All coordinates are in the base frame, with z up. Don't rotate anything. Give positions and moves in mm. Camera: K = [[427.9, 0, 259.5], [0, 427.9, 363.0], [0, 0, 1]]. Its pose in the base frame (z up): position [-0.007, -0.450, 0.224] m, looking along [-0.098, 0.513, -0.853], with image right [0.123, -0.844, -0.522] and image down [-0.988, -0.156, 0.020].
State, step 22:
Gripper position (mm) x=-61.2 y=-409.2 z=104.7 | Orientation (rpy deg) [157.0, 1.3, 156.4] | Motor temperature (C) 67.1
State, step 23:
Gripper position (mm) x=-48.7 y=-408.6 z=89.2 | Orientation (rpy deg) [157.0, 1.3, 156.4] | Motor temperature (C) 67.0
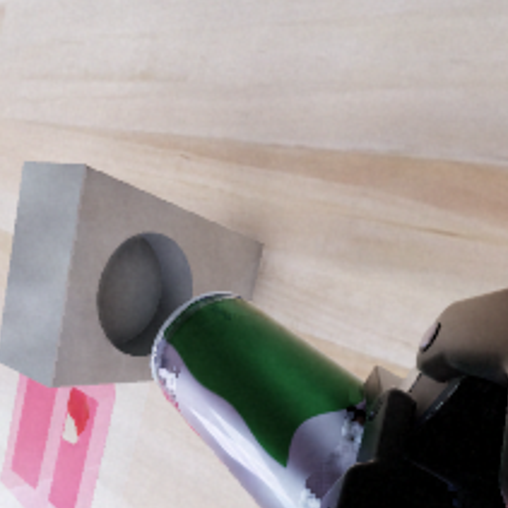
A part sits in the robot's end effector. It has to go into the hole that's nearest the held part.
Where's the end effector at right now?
x=-48.7 y=-408.6 z=89.2

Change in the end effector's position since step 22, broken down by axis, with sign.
x=12.5 y=0.6 z=-15.5
